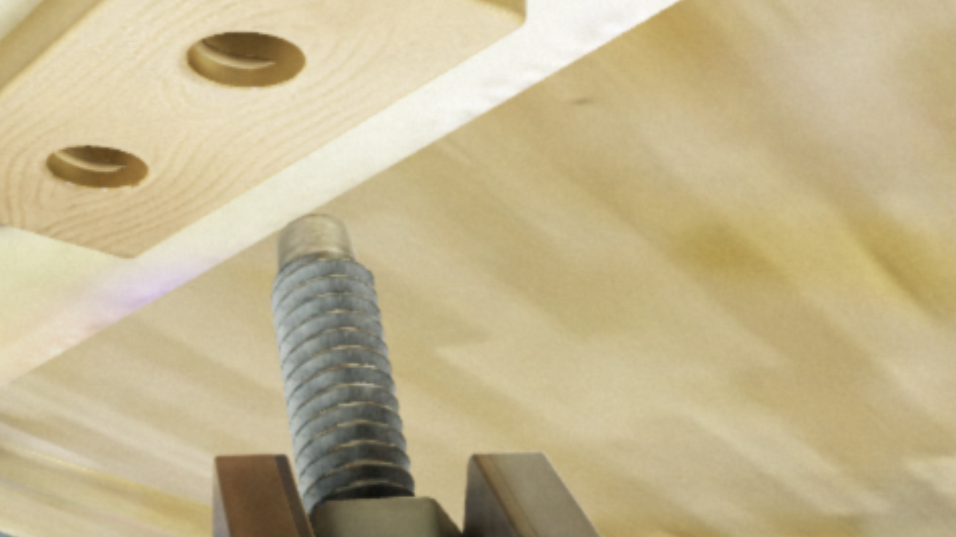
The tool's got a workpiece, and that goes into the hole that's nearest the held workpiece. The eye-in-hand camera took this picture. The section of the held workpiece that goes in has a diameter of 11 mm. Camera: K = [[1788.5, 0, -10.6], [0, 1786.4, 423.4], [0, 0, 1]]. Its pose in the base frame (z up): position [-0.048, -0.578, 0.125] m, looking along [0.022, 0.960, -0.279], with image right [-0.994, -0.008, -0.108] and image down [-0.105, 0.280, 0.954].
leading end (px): (312, 236)
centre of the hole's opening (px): (245, 62)
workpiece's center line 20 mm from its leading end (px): (336, 376)
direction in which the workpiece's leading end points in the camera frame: [-0.02, -0.80, 0.61]
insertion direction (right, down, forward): [0.11, -0.95, 0.28]
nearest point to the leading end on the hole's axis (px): (233, 228)
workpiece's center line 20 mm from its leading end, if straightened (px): (302, 407)
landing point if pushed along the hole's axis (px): (322, 69)
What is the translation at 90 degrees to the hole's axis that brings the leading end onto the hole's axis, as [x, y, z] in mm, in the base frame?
[8.9, 0.1, 0.0]
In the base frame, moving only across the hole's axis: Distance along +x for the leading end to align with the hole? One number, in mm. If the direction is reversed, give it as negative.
8.9
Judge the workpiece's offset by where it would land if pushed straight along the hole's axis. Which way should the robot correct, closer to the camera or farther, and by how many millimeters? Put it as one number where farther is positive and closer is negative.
-1.1 mm
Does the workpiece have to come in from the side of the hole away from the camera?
Yes
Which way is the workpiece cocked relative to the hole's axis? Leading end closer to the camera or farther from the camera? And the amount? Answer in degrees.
20° farther
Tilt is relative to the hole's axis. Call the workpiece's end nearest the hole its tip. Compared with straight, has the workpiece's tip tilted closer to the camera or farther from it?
Farther from the camera.
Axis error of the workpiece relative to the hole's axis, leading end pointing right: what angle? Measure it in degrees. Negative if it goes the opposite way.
-9
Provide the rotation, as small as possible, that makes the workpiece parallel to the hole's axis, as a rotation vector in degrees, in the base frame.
[-21, 7, 0]
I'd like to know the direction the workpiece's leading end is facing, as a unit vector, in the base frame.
[0.11, 0.36, -0.93]
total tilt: 22°
